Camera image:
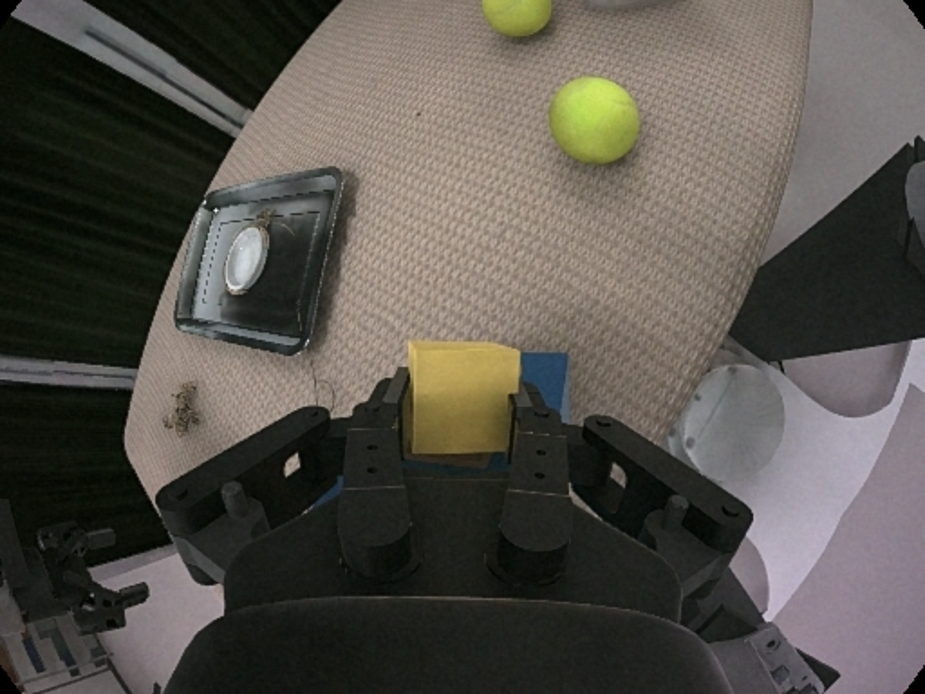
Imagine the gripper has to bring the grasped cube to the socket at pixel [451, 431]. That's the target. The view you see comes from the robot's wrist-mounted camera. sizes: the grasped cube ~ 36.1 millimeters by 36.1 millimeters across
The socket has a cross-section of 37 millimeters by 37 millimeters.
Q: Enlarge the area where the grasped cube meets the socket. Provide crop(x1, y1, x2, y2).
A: crop(270, 250, 580, 560)
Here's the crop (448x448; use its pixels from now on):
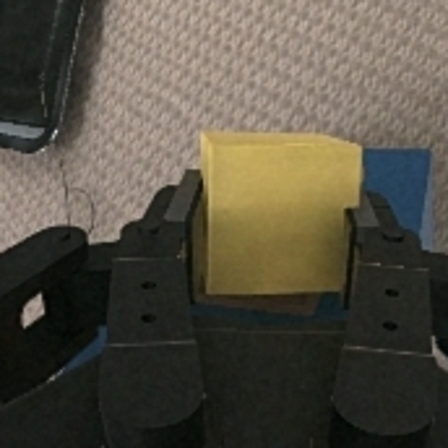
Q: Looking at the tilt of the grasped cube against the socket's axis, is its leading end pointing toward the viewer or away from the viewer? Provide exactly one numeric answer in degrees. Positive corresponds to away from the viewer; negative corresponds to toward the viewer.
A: -18
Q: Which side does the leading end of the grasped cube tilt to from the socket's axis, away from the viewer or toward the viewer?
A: Toward
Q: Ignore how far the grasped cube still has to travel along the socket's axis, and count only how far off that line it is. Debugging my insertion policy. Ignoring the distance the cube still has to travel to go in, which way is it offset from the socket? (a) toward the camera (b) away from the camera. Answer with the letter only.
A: a
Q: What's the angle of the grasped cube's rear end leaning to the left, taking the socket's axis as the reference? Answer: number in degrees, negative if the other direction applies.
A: -11
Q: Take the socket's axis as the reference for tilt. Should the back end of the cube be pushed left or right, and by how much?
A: Left, 11°
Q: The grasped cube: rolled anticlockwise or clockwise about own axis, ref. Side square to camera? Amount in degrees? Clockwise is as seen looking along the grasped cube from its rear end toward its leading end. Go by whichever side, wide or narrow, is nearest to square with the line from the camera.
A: 11° anticlockwise
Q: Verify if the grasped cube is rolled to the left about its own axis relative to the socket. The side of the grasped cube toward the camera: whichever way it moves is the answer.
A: No
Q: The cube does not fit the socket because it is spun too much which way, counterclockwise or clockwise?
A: counterclockwise
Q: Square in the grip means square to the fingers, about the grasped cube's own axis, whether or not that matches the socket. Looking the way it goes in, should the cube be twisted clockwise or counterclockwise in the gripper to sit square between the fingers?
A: It should be twisted clockwise in the gripper.
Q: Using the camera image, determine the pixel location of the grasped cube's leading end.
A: (269, 271)
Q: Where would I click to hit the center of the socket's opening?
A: (262, 262)
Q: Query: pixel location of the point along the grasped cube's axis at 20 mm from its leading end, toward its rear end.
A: (272, 198)
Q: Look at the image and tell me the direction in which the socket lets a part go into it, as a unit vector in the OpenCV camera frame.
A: [0.13, 0.91, 0.39]
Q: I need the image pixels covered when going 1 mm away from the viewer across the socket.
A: 1.8
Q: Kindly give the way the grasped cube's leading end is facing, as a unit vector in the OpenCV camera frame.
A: [-0.04, 1.00, 0.08]
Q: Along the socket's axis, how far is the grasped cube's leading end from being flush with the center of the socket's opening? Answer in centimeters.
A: 1.20 cm
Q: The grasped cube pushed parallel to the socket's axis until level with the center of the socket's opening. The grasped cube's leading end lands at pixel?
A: (275, 304)
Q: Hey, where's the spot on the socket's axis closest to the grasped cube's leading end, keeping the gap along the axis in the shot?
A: (257, 230)
